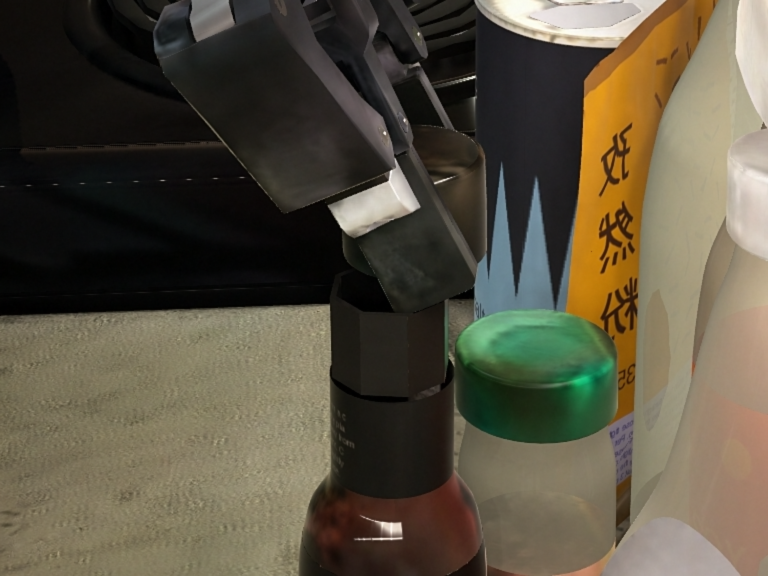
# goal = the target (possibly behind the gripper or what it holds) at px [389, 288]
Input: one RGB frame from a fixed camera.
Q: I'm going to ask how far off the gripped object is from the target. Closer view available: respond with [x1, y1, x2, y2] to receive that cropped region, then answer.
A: [320, 90, 590, 360]
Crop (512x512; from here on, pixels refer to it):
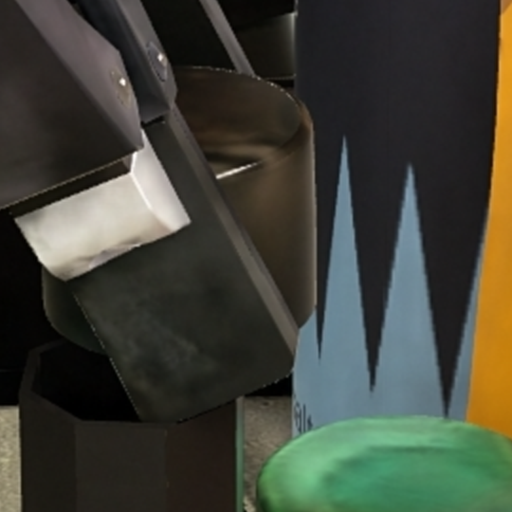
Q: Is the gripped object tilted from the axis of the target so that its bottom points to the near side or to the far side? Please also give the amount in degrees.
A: 0.0 degrees
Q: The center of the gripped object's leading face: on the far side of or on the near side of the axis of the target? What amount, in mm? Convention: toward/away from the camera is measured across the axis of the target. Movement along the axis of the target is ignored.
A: 10.8 mm to the far side
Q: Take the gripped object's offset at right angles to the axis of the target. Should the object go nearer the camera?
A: Yes
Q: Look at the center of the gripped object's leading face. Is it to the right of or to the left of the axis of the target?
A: right
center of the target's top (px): (131, 375)
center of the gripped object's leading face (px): (180, 302)
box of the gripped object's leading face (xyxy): [44, 241, 316, 365]
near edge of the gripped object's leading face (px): (181, 366)
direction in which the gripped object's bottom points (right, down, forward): [0.03, 0.88, 0.47]
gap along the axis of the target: 4.5 mm
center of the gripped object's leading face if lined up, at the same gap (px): (131, 343)
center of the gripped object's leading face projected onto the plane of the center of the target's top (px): (180, 334)
